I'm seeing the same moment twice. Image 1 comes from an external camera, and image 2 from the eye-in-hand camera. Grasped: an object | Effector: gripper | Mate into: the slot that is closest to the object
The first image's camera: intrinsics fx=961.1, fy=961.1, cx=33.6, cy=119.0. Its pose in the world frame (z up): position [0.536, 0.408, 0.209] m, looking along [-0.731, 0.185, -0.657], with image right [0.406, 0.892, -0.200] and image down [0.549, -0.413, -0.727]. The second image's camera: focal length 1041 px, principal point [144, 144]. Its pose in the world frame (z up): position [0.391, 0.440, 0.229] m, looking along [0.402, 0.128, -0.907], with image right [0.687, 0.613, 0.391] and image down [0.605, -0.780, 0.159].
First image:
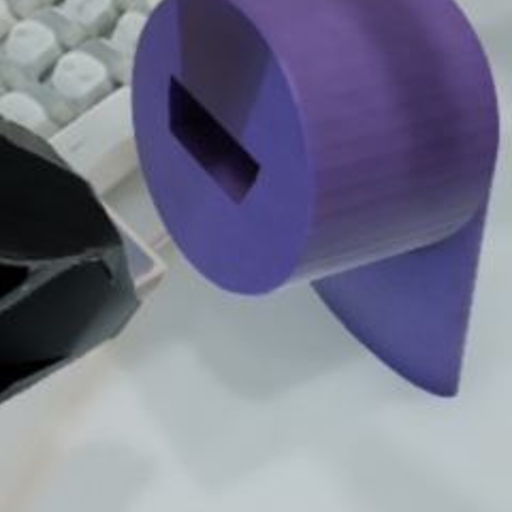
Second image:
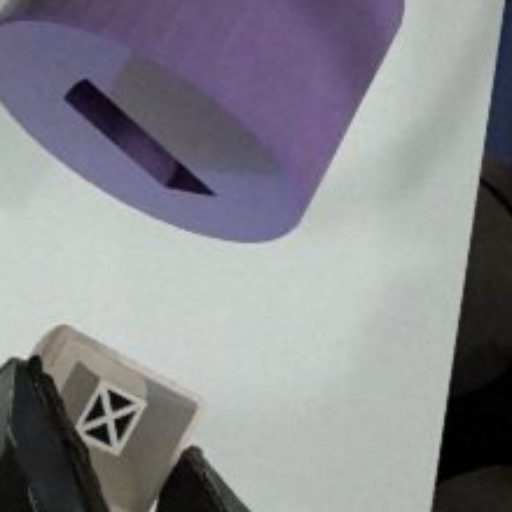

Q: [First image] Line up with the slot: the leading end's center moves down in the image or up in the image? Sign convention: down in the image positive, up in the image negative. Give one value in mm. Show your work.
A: Leading end at [114, 232], slot at [207, 142]
Gap along the axis ≈ 23.3 mm
Pushed straight in, it lands at [261, 193]
Its miss has a component of 62.3 px down in the image
Scale that way ≈ 6.96 px/mm
Offset = 62.3 / 6.96 = 9.0 mm
=> -9.0

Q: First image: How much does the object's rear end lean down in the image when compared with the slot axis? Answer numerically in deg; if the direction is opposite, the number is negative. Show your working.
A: Leading end at [114, 232]
10 mm back along its center line: [49, 268]
If it were straight, that would be at [44, 250]
The difference has a component of 19.1 px down in the image
At about 7.98 px/mm, that's 19.1 / 7.98 = 2.4 mm
Its rear end leans asin(2.4 / 10) = 14° that way, so its leading end points up in the image
=> +14

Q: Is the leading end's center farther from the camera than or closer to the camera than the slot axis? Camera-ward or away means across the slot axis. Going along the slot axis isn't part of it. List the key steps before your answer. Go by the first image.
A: The first image: leading end at [114, 232], slot at [207, 142]
The second image: leading end at [124, 354], slot at [134, 141]
Let g be the gap along the axis, d the offset away from the first image's camera, and s the offset downward in the first image
s ≈ 9.0 mm
In the first image it looks 14.4 mm out along the axis: 0.86 g + 0.52 d - 0.02 s = 14.4
In the second image it looks 12.9 mm across the axis (right is positive): -0.94 d + 0.33 s = 12.9
Solving: g = 23.3 mm, d = -10.6 mm
=> Closer
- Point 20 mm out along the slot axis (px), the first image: [88, 170]
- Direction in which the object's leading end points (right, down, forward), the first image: [0.84, -0.42, 0.33]
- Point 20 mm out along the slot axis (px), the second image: [55, 271]
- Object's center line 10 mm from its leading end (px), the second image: [85, 426]
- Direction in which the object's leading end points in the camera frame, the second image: [0.48, -0.86, 0.14]
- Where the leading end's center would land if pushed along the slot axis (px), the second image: [208, 203]

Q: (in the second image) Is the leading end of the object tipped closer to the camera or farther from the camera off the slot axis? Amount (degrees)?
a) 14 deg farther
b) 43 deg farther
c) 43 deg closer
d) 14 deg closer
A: d

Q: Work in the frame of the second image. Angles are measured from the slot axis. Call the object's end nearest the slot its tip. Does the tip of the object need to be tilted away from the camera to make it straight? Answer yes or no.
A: yes

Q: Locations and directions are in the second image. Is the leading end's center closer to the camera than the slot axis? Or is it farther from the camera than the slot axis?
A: Farther
